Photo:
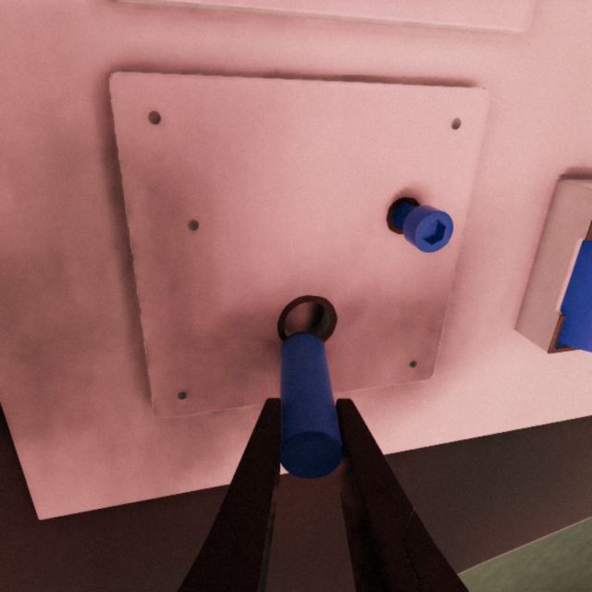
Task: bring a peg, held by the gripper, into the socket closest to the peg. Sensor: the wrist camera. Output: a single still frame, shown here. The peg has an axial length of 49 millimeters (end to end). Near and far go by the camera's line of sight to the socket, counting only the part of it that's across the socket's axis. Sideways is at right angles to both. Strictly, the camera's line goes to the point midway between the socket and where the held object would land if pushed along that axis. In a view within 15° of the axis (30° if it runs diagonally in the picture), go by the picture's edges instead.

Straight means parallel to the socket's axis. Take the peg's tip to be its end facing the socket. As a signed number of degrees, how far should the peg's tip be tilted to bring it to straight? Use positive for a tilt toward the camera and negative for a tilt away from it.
+7°
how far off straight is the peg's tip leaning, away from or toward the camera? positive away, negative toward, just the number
+7°
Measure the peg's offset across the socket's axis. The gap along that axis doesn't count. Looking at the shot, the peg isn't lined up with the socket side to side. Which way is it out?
Left
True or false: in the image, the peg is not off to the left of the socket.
False
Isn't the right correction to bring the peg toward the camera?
Yes
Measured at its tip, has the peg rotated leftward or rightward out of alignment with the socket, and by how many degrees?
Rightward, 12°
